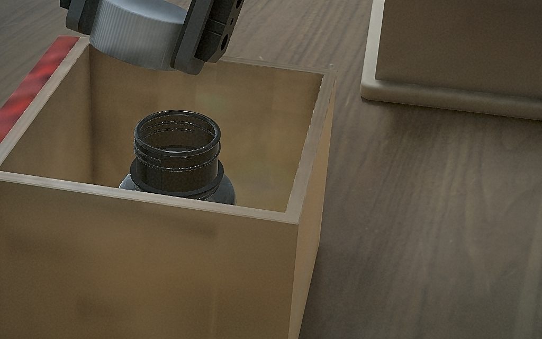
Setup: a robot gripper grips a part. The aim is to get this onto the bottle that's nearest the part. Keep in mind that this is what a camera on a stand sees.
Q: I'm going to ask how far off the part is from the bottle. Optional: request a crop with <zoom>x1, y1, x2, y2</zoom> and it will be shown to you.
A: <zoom>0, 0, 270, 270</zoom>
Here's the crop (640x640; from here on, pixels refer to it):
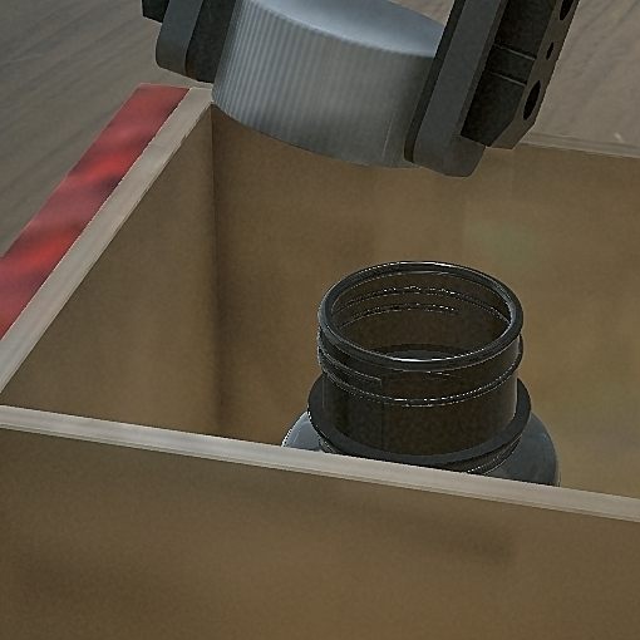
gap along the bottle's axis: 25 mm
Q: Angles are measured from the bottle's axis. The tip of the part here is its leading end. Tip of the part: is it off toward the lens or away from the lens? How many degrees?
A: Toward the lens, 12°
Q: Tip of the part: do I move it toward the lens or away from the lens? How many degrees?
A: Away from the lens, 12°
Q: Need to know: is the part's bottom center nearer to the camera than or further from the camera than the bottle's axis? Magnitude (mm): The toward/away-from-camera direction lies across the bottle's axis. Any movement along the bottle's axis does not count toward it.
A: further, 13 mm
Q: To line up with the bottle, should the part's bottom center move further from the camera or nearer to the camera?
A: nearer
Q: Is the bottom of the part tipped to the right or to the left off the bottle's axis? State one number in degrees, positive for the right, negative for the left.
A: -15
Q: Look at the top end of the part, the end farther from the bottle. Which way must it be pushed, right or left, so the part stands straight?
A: Left
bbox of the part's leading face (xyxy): [210, 83, 438, 169]
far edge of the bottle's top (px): (420, 257)
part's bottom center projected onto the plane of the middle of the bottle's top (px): (326, 266)
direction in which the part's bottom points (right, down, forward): [-0.30, 0.90, 0.31]
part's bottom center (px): (325, 125)
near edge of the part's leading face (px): (330, 157)
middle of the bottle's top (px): (421, 308)
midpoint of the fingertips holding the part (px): (329, 82)
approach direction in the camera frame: [-0.06, 0.84, 0.54]
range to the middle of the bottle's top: 40.1 cm
